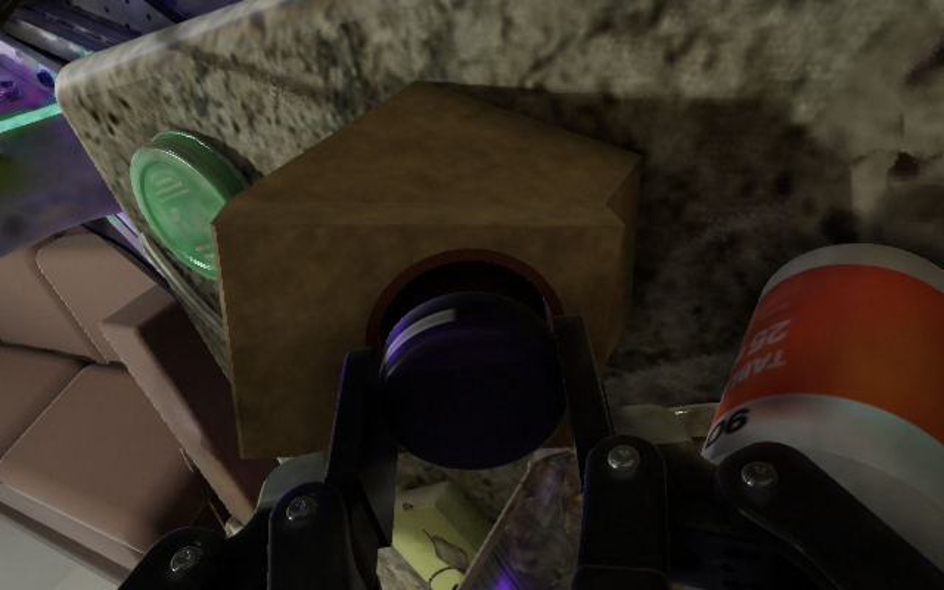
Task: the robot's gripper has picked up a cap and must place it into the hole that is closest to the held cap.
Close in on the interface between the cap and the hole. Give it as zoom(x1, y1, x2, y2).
zoom(310, 210, 640, 540)
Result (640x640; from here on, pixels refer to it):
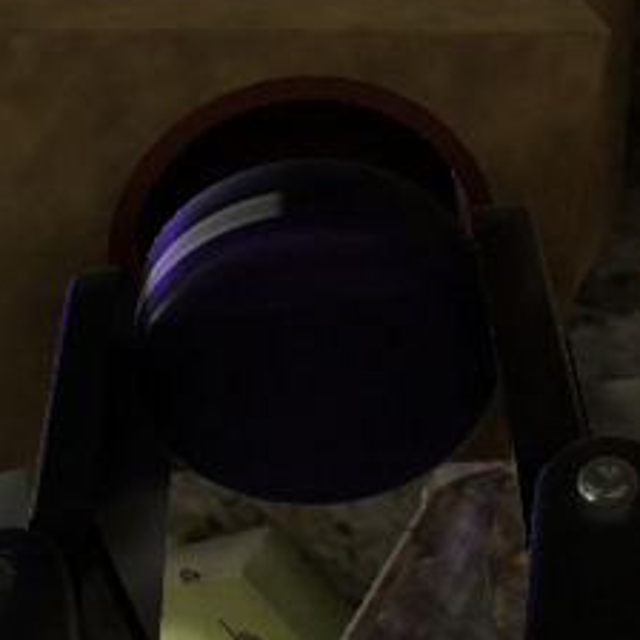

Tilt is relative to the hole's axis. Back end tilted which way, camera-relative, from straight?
Away from the camera.

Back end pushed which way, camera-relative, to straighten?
Toward the camera.

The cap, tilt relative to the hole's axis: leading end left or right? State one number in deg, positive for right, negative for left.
6

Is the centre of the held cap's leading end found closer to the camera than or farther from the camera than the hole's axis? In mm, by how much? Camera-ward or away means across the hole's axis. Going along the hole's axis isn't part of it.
Farther, 0.3 mm
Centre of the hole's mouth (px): (305, 257)
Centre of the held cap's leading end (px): (312, 298)
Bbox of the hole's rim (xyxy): [132, 99, 472, 399]
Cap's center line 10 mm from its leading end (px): (314, 357)
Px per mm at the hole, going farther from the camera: 7.1
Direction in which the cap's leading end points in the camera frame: [-0.03, -0.56, 0.83]
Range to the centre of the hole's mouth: 16.0 cm
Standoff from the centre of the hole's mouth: 9.4 mm
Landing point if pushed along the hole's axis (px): (304, 259)
